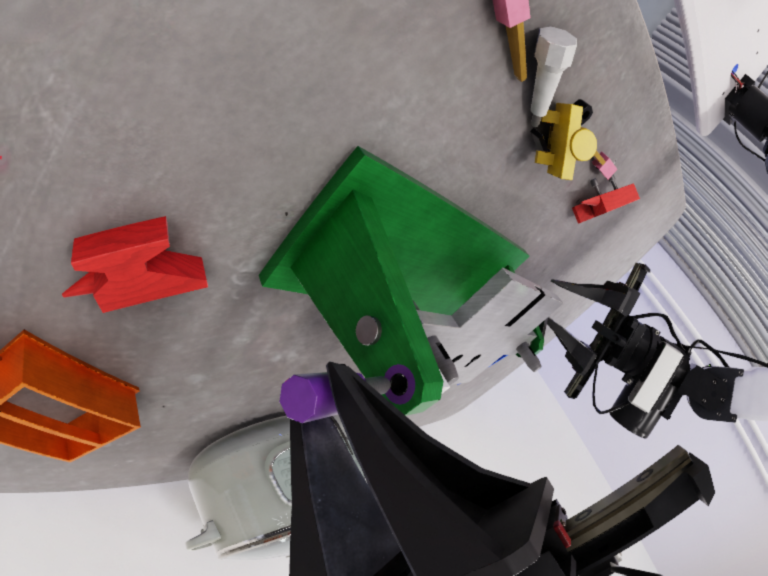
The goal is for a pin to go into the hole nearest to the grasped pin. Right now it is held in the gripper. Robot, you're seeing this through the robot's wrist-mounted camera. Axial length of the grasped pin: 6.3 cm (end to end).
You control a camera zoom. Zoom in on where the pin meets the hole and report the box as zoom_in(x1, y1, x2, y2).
zoom_in(340, 330, 440, 430)
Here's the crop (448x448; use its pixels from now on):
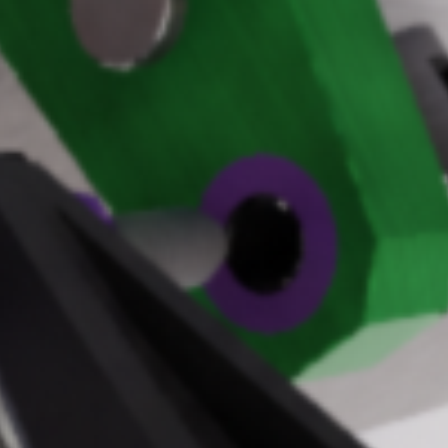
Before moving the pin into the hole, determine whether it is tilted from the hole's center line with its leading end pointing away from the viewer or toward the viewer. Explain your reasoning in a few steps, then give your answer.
If it were straight, the pin would be seen about 41° from end-on
It's seen about 25° from end-on
Its tail end leans 41 - 25 = 16° toward the viewer, so its leading end points away from the viewer
So: Away
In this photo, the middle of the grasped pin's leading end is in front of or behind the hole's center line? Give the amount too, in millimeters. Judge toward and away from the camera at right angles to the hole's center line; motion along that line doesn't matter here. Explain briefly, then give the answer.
Leading end at (200, 243), hole at (263, 244)
Gap along the axis ≈ 4.3 mm
Pushed straight in, it lands at (228, 241)
Its miss has a component of 34.7 px away from the viewer
Scale that way ≈ 7.77 px/mm
Offset = 34.7 / 7.77 = 4.5 mm
So: 4.5 mm behind
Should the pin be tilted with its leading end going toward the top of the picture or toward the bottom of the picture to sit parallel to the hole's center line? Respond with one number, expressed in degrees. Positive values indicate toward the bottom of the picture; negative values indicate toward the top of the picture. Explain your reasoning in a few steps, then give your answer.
Leading end at (200, 243)
10 mm back along its center line: (156, 252)
If it were straight, that would be at (131, 248)
The difference has a component of 4.9 px toward the bottom of the picture
At about 10.54 px/mm, that's 4.9 / 10.54 = 0.5 mm
Its tail end leans asin(0.5 / 10) = 3° that way, so its leading end points toward the top of the picture
So: +3
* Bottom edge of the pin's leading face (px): (204, 276)
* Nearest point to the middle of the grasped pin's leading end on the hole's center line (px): (236, 246)
